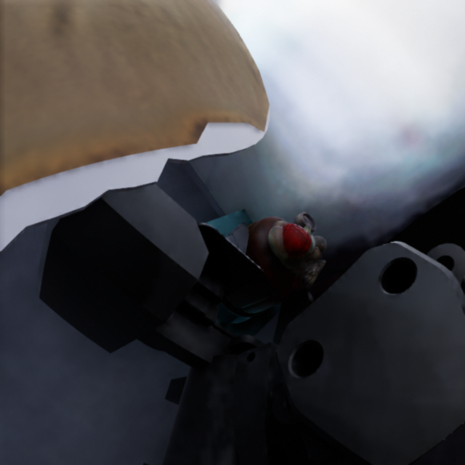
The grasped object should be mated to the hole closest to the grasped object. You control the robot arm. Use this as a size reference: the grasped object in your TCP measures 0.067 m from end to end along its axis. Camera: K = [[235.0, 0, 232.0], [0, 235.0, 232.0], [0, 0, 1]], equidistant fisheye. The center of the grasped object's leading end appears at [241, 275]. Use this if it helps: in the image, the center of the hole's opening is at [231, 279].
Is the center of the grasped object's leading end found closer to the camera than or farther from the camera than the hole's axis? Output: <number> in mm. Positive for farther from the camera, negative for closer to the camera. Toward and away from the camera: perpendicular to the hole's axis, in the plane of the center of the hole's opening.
+7.0
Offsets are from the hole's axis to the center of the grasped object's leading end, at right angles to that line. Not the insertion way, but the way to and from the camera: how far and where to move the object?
7.0 mm closer to the camera
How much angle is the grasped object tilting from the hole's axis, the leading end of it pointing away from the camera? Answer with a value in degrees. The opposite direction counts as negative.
-4
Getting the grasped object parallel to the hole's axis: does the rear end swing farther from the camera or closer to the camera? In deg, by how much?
4° closer
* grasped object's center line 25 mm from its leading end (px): [266, 264]
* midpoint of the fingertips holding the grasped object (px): [266, 253]
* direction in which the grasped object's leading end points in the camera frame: [-0.63, 0.43, 0.65]
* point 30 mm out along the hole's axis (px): [258, 266]
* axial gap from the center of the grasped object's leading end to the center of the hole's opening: 4.3 mm
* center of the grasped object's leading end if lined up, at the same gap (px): [234, 277]
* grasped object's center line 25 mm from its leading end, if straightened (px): [264, 264]
